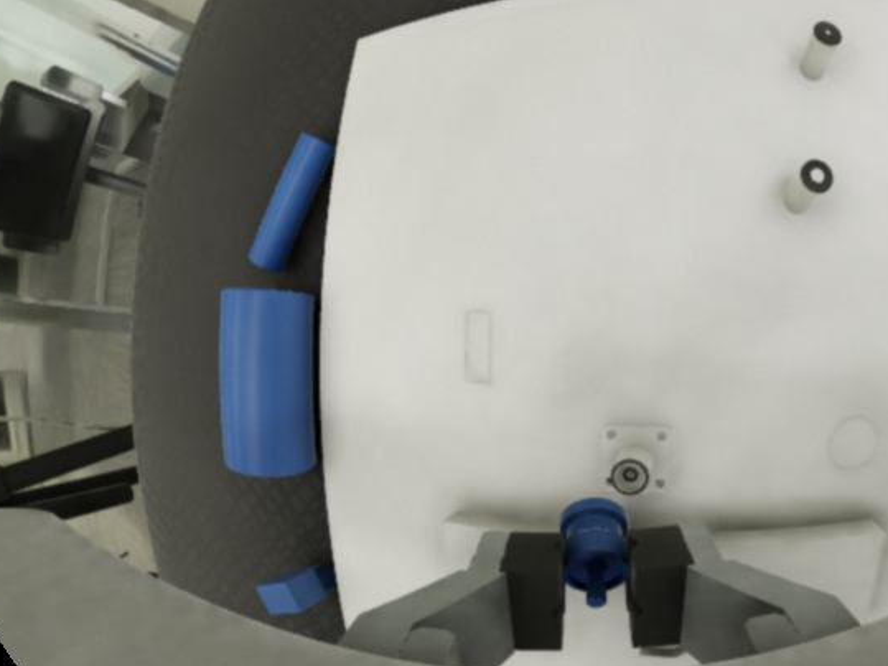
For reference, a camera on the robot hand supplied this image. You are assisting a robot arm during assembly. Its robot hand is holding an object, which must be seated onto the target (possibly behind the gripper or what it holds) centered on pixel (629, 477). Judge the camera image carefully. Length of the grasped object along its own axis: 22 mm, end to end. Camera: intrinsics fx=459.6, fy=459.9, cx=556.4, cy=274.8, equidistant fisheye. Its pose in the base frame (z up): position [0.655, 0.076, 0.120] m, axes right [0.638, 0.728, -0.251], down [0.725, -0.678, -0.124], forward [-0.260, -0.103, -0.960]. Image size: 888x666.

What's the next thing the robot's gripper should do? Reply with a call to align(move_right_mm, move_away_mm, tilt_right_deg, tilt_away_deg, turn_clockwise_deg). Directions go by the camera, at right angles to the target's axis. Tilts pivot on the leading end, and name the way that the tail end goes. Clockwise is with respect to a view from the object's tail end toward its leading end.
align(3.6, -10.5, -18, -17, 0)
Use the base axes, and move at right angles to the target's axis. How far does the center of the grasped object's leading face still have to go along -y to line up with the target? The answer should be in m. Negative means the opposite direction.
-0.0109
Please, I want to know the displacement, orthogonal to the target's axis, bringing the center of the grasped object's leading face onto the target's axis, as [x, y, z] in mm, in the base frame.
[-2.1, 10.9, 0.0]
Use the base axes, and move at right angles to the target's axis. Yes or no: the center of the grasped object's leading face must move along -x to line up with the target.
Yes
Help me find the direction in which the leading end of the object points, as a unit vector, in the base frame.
[-0.40, 0.09, -0.91]
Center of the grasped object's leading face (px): (593, 520)
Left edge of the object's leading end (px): (560, 514)
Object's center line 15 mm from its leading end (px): (595, 573)
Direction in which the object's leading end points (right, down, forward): [0.04, -0.24, 0.97]
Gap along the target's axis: 0.0046 m
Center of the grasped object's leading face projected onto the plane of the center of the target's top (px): (597, 512)
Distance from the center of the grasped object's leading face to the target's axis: 0.0111 m
